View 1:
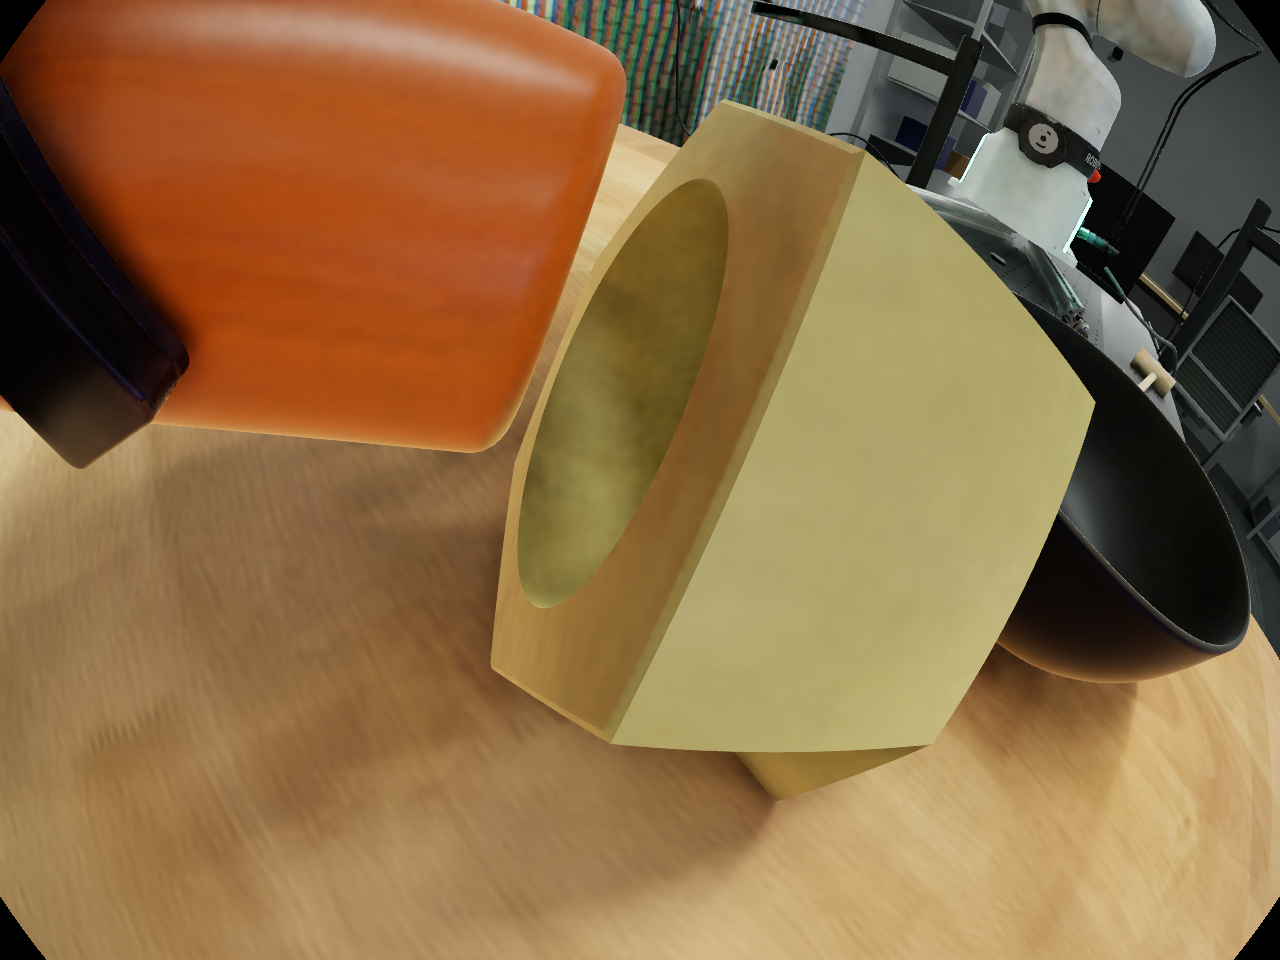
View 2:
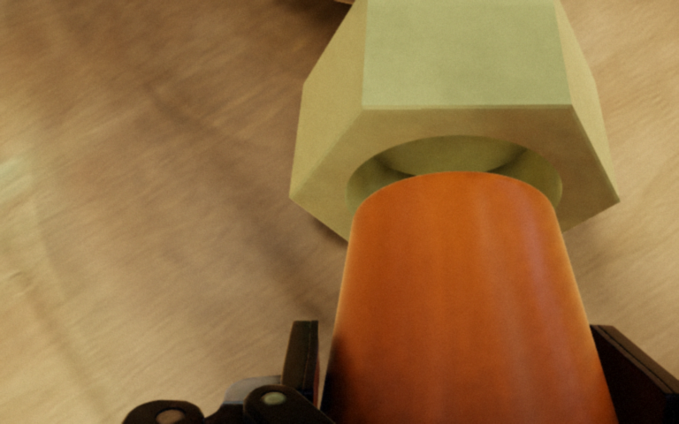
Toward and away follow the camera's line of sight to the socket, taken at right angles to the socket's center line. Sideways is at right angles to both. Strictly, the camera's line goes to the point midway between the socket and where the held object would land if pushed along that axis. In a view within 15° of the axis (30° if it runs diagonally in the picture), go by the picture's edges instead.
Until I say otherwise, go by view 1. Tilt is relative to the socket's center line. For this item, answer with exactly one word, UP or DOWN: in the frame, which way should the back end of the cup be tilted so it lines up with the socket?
UP

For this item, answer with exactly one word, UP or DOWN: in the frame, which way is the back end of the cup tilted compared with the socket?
DOWN

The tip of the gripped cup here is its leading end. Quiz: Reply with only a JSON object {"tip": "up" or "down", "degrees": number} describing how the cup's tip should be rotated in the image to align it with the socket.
{"tip": "down", "degrees": 5}

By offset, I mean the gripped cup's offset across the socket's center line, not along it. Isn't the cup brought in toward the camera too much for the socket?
Yes

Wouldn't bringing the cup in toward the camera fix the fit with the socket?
No

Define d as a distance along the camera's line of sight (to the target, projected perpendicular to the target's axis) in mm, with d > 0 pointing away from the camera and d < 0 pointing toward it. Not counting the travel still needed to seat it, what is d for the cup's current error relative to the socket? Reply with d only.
-5.3

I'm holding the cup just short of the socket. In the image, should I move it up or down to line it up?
down

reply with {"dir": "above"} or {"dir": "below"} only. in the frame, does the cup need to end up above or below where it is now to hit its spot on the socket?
{"dir": "below"}

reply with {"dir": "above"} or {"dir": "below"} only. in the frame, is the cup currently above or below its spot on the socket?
{"dir": "above"}
